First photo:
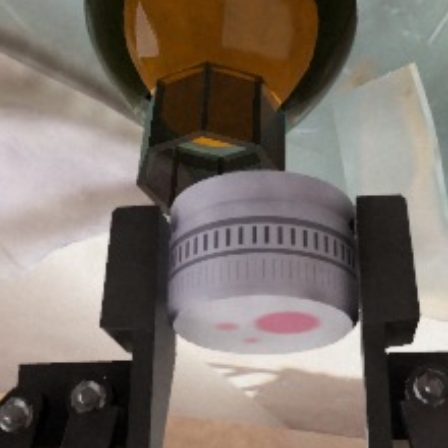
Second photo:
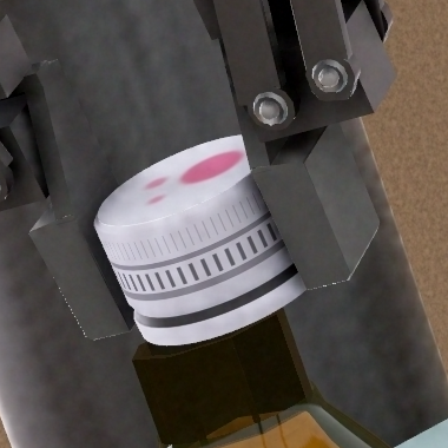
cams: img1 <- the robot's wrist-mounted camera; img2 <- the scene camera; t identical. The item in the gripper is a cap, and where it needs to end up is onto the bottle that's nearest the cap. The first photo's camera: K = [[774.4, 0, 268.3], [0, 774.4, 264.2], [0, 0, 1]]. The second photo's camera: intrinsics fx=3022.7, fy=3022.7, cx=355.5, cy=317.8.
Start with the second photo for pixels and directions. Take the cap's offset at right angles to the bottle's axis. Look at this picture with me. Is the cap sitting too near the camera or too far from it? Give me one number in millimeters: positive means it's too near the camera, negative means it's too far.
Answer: +7 mm
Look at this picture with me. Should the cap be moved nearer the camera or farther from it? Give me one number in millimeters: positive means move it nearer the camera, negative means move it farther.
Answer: -7 mm
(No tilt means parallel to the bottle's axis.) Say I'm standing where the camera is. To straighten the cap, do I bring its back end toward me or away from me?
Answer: Away
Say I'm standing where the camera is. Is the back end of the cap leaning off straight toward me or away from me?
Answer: Toward
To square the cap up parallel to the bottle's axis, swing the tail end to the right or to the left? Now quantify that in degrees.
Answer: 5° right
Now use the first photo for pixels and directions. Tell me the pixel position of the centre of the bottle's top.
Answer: [210, 183]
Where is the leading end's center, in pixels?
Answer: [262, 217]
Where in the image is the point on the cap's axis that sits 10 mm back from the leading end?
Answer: [262, 275]
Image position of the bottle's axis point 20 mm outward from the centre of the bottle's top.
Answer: [203, 290]
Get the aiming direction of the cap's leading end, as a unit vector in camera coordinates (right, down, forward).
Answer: [0.00, -0.91, 0.40]
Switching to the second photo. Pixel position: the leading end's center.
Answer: [235, 292]
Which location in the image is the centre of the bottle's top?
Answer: [206, 330]
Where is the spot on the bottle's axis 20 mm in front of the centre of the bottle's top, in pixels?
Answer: [160, 201]
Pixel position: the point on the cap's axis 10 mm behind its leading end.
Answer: [207, 231]
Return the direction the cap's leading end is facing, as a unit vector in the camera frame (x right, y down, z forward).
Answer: [0.37, 0.86, 0.35]
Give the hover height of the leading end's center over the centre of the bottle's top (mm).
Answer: 5
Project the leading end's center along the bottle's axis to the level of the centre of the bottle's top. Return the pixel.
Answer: [246, 325]
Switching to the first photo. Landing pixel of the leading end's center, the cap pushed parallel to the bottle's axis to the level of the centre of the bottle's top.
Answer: [263, 192]
